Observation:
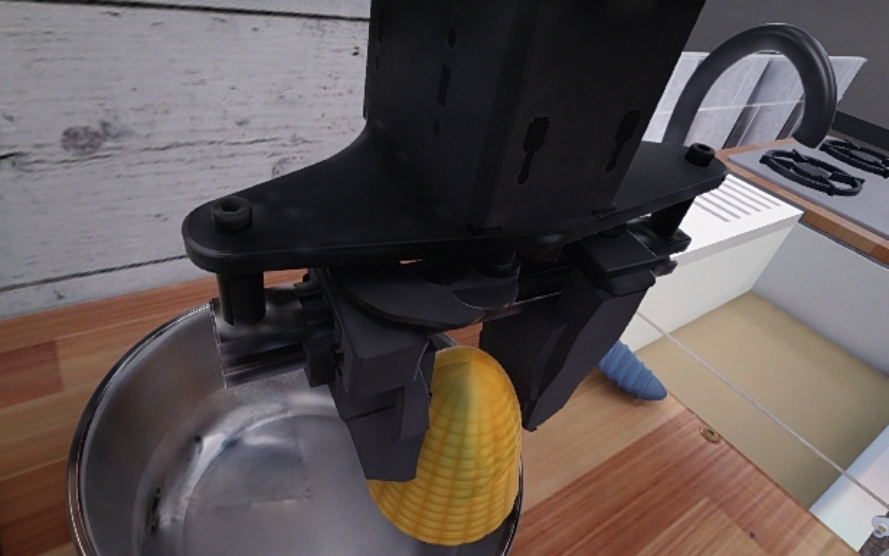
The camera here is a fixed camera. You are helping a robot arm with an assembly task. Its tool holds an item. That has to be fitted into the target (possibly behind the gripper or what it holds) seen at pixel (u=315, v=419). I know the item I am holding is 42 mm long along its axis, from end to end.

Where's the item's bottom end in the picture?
[442, 464]

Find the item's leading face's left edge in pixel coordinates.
[366, 451]

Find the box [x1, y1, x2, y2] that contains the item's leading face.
[365, 400, 518, 544]

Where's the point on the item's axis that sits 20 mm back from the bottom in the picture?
[454, 420]

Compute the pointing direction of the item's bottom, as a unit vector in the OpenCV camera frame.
[-0.13, 0.76, 0.63]

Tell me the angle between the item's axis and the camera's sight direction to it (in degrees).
31°

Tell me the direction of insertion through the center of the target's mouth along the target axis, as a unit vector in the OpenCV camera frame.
[-0.18, 0.80, 0.58]

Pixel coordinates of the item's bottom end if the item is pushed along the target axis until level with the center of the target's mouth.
[441, 468]

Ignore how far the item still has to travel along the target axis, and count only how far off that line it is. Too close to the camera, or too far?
Too close.

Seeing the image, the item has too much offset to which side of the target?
The right

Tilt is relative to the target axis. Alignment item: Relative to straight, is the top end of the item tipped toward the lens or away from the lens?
The top end is tipped 4° toward the lens.

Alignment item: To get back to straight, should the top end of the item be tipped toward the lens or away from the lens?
The top end should be tipped 4° away from the lens.

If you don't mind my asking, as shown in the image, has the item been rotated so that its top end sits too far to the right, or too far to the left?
Its top end sits 2° too far to the left.

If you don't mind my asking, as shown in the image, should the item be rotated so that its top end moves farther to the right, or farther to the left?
Its top end should move 2° farther to the right.
